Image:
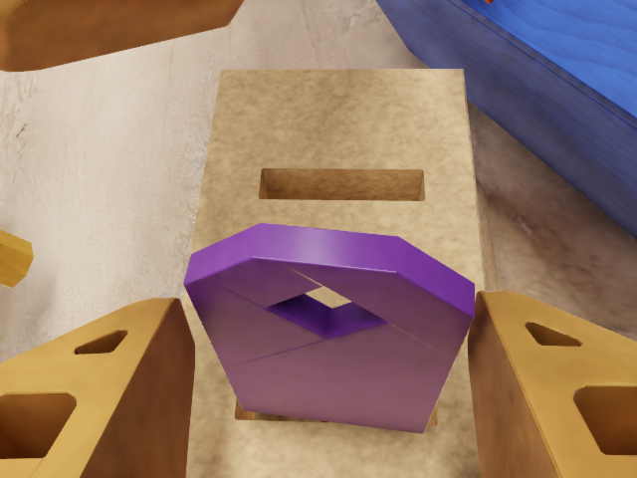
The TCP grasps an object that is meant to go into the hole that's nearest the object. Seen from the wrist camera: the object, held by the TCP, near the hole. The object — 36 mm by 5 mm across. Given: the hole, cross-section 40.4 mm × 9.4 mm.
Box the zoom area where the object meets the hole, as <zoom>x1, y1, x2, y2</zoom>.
<zoom>160, 118, 520, 478</zoom>
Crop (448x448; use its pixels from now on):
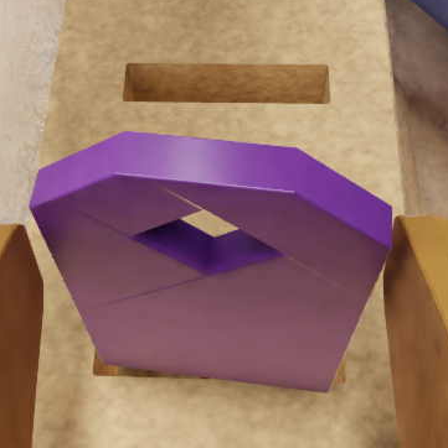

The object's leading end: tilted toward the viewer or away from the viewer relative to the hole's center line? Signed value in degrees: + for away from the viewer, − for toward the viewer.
-1

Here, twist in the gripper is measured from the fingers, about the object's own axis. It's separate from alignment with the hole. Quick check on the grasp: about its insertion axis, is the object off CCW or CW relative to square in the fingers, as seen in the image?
CW

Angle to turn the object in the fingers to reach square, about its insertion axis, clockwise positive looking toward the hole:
-7°

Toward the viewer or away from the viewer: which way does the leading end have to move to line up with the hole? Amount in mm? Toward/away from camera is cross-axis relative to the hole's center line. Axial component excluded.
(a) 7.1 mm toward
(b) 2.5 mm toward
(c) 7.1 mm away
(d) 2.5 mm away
d

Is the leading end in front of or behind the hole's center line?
in front

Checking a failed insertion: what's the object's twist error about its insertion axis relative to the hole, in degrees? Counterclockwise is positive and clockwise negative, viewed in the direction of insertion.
-5°
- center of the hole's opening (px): [218, 350]
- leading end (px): [215, 363]
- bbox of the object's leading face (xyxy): [101, 334, 330, 394]
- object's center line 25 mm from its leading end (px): [213, 308]
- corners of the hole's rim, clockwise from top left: [98, 318], [342, 325], [346, 383], [92, 375]
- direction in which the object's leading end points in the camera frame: [0.03, 0.52, 0.85]
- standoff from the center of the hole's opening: 1.4 mm
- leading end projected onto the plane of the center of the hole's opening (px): [215, 365]
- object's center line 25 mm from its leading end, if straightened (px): [211, 312]
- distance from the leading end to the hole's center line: 2.6 mm
